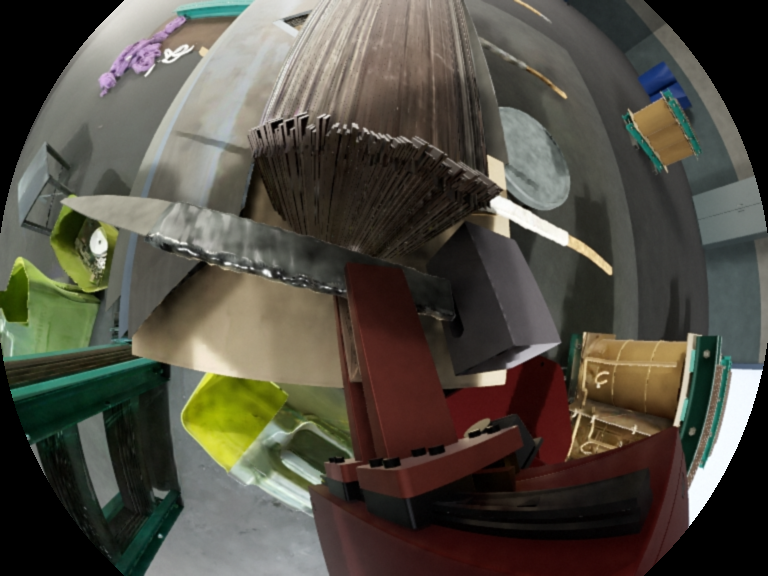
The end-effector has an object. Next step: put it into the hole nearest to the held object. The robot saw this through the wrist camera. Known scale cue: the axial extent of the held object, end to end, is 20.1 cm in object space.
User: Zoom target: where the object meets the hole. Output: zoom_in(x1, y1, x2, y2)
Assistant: zoom_in(220, 110, 520, 410)
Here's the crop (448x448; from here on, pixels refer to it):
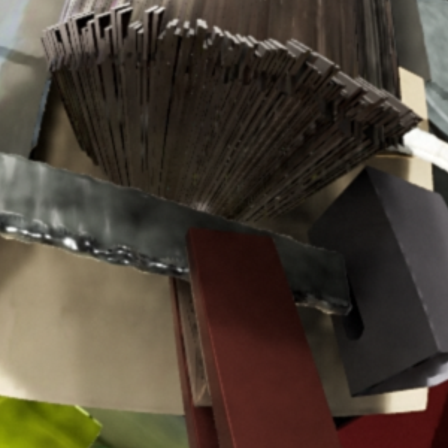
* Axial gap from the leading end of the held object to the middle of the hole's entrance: 4 mm
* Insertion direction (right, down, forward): [0.89, 0.12, 0.45]

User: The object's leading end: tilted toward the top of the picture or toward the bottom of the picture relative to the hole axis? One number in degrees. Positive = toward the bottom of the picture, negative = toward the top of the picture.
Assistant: 8
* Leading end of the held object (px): [344, 284]
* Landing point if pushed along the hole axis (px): [353, 285]
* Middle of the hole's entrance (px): [346, 306]
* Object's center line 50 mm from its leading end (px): [190, 241]

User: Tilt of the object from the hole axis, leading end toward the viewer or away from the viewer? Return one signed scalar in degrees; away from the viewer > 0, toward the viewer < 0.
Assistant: -6

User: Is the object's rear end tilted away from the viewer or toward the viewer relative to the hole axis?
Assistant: Away

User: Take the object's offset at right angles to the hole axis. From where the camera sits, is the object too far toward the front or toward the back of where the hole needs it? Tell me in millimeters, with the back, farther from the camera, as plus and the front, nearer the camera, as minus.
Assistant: -2 mm
